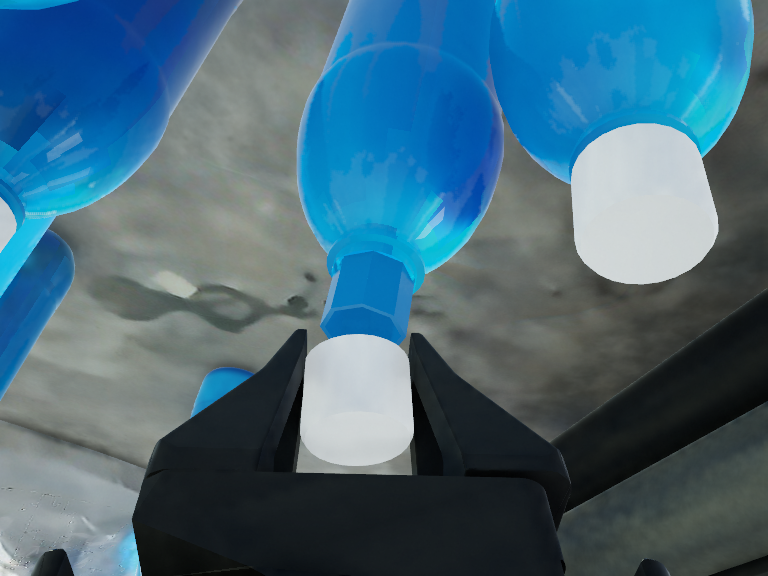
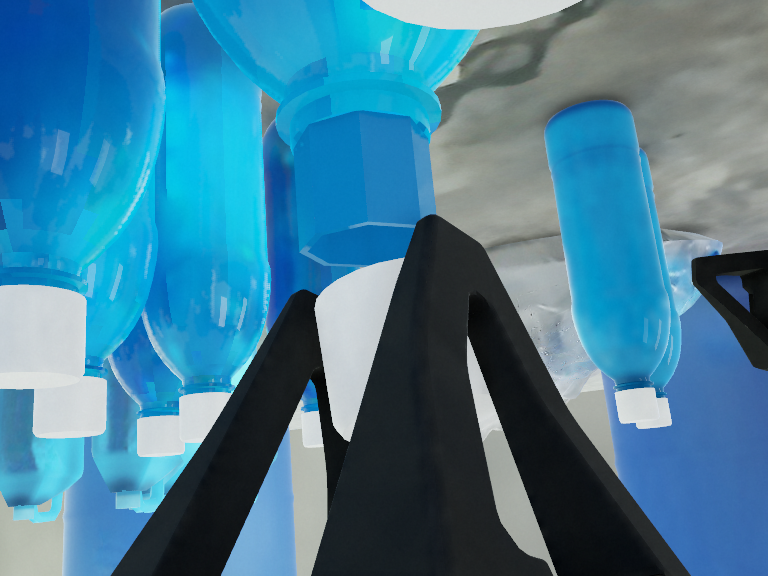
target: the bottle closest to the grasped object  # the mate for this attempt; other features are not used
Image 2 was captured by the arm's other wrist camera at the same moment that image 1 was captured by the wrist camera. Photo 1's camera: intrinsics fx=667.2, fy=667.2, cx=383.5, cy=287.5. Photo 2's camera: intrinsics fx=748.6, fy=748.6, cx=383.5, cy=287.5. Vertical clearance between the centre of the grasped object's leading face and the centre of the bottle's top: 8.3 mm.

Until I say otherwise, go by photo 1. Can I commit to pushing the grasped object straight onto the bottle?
No. Tilt the grasped object's rear end 10 degrees left and 3 degrees to the far side, pivoting on its leading end. Move the grasped object 7 mm to the near side. Then guide it straight on.
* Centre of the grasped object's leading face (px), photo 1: x=356, y=367
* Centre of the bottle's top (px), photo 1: x=362, y=331
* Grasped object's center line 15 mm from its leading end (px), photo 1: x=357, y=411
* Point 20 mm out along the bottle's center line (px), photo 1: x=350, y=389
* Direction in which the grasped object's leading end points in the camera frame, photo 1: [-0.03, -0.73, 0.68]
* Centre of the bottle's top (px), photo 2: x=369, y=246
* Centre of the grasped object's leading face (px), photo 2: x=396, y=295
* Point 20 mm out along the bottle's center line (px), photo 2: x=378, y=354
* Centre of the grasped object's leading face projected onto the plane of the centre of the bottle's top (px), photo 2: x=392, y=253
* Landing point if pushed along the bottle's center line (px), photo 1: x=361, y=344
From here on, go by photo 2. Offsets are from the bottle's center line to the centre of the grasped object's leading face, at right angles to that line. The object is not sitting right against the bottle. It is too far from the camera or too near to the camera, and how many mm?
Too far from the camera, by 5 mm.
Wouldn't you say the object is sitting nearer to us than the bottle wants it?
No
